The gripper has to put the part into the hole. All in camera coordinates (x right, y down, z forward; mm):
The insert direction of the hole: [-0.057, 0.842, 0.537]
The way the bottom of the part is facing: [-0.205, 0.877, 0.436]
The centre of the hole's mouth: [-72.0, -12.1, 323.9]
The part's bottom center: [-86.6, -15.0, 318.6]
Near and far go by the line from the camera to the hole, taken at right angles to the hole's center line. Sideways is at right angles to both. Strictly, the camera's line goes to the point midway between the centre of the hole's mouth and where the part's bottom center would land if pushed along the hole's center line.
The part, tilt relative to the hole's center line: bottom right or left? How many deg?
Left, 10 degrees
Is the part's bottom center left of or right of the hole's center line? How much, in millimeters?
Left, 15.1 mm
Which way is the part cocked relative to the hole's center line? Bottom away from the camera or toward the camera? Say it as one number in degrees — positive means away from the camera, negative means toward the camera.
-4
